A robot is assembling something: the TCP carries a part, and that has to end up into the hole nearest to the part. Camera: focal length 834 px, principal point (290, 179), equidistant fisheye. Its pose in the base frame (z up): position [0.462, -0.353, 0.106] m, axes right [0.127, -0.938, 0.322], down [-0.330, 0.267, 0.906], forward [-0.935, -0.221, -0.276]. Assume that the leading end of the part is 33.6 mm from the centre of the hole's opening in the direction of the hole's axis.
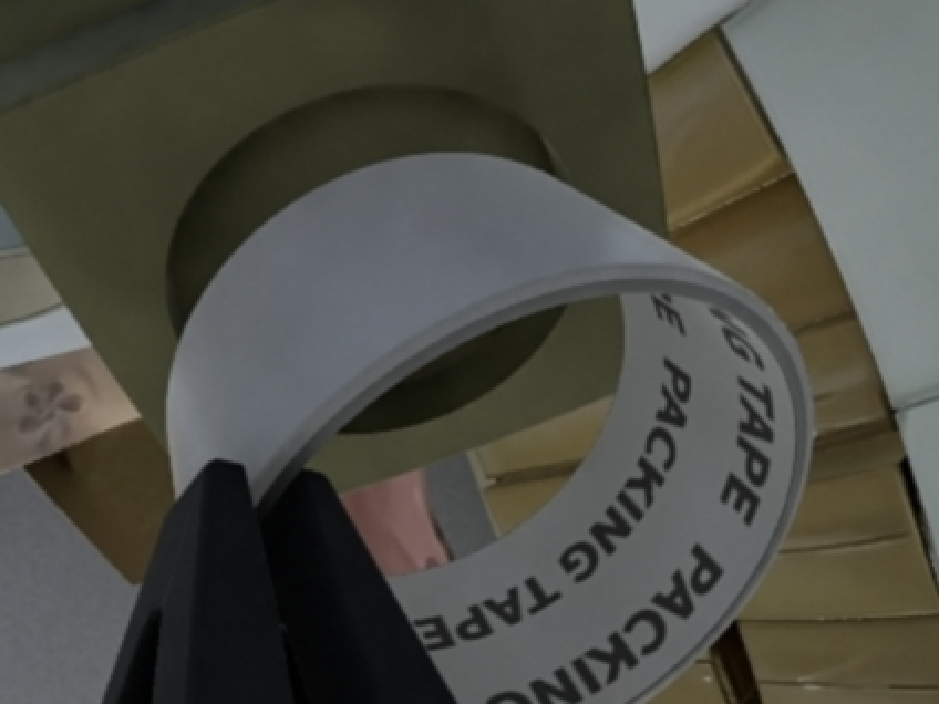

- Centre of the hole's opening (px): (382, 284)
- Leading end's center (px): (423, 400)
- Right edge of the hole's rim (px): (582, 215)
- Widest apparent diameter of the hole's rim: 425 px
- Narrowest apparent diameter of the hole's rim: 340 px
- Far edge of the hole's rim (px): (427, 421)
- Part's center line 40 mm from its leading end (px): (528, 554)
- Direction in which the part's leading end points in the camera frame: [-0.20, -0.27, 0.94]
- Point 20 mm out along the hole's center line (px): (403, 350)
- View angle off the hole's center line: 38 deg
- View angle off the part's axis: 37 deg
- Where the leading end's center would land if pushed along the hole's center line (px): (384, 281)
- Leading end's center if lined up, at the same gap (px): (420, 403)
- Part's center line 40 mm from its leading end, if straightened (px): (488, 604)
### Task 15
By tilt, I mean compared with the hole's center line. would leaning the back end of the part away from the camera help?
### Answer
yes
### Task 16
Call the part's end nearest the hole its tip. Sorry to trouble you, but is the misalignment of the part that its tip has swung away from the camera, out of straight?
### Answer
Yes
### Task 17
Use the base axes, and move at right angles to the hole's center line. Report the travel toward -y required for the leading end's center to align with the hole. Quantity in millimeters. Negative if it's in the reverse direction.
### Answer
0
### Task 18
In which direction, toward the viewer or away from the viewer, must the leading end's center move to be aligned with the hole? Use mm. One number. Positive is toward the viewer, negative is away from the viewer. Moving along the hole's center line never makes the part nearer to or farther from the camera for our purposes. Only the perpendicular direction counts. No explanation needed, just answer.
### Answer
-1
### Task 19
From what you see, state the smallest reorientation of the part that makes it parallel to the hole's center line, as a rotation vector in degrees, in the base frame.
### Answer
[-4, -12, 7]
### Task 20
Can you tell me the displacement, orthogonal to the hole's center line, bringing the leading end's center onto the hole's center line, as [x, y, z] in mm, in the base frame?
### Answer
[-0.6, 0.4, 0.4]
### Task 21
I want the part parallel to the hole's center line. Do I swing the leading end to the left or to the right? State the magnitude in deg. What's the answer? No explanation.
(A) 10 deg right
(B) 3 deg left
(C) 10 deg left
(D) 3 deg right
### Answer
A
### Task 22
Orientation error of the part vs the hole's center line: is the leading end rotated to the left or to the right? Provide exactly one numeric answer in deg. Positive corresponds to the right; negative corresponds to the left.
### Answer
-10
